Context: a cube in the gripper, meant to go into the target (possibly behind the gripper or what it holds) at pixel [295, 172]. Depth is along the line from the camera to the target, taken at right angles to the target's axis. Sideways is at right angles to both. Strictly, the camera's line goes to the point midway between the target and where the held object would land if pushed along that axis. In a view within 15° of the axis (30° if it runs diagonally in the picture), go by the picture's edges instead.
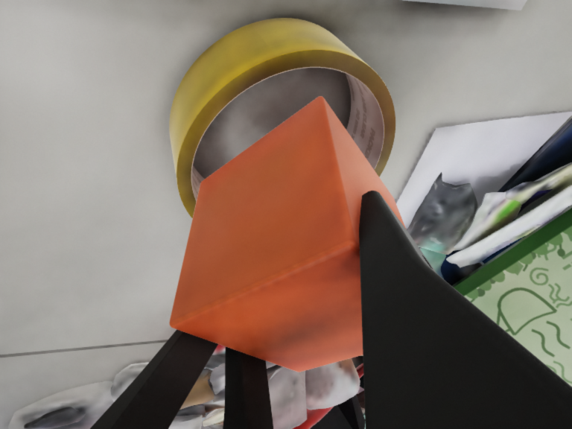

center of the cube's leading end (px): [302, 189]
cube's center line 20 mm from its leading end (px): [307, 234]
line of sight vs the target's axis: 43.0°
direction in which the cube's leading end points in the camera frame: [-0.05, -0.74, 0.67]
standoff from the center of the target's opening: 0.013 m
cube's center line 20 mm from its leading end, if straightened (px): [324, 231]
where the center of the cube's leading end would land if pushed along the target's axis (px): [290, 167]
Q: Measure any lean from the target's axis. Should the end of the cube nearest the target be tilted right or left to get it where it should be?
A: left
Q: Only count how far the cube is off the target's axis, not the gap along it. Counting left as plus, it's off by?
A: 1 mm
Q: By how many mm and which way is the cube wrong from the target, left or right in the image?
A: 1 mm left
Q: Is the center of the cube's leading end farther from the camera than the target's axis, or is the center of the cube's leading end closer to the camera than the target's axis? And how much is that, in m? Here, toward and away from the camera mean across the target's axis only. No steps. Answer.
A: 0.003 m closer
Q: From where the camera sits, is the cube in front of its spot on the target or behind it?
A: in front
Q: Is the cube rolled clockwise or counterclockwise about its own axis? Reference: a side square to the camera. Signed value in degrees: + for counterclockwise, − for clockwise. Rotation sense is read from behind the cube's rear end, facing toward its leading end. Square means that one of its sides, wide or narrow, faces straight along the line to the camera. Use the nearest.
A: 30.6
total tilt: 15.1°
